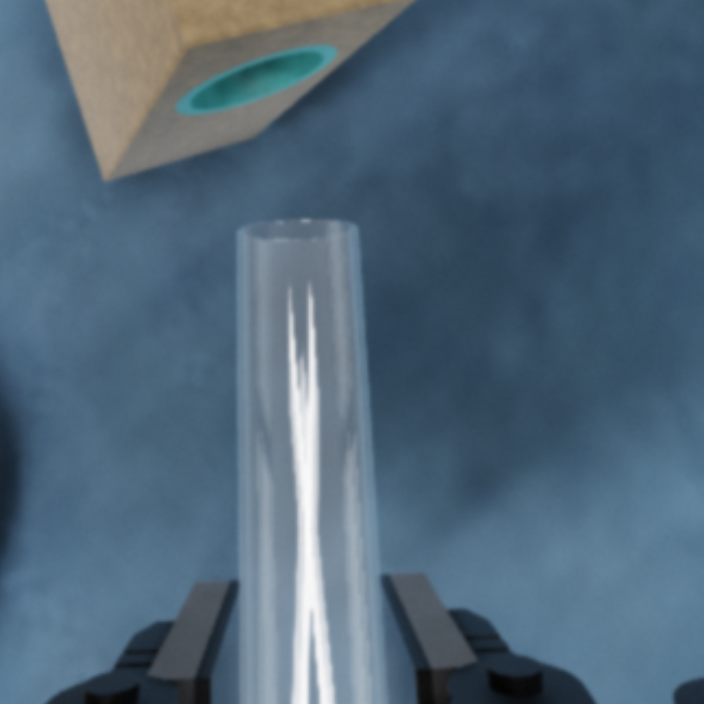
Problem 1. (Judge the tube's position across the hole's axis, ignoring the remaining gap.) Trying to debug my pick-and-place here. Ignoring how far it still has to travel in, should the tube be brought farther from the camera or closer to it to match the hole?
Closer
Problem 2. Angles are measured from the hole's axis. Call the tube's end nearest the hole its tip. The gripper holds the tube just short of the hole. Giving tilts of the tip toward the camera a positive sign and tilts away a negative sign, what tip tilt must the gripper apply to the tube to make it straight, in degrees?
+9.8°
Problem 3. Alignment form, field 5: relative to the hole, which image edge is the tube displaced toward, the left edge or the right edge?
Left edge
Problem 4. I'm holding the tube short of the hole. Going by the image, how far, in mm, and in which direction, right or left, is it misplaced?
2 mm, left
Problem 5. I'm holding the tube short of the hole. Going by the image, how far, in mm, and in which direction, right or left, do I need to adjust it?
2 mm, right
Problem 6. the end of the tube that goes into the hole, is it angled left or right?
right
